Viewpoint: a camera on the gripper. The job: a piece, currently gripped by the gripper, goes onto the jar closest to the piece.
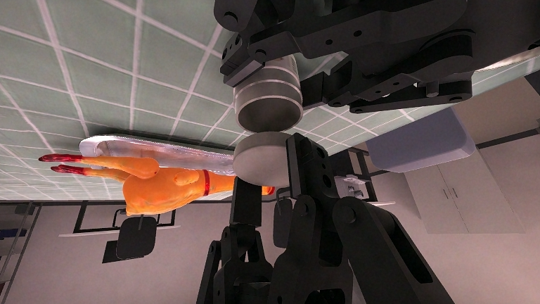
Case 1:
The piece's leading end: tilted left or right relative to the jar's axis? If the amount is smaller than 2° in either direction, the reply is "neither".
Right
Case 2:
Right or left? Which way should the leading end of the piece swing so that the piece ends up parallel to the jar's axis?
Left
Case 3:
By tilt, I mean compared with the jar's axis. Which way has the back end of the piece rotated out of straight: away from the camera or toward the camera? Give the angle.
Toward the camera, 15°
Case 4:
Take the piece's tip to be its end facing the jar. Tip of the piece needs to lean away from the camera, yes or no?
No
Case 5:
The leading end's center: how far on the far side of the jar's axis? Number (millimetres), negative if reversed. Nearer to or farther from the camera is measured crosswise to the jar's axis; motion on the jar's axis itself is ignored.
16
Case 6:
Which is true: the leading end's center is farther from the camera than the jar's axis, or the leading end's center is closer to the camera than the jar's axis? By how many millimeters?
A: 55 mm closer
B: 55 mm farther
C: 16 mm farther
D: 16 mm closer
C
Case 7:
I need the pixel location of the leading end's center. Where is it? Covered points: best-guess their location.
(271, 156)
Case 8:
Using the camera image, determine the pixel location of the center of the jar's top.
(269, 118)
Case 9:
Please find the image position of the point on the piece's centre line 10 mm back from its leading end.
(271, 168)
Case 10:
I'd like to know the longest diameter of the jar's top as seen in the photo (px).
68 px
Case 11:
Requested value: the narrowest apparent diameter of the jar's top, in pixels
38 px
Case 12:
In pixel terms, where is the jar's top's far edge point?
(271, 134)
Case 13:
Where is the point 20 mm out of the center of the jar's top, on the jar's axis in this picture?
(272, 145)
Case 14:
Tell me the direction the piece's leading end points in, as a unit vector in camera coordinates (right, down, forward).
[0.01, -0.80, 0.59]
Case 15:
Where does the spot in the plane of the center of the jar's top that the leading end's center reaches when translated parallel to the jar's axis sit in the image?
(268, 130)
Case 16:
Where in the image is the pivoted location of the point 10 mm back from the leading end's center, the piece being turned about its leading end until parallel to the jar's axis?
(272, 169)
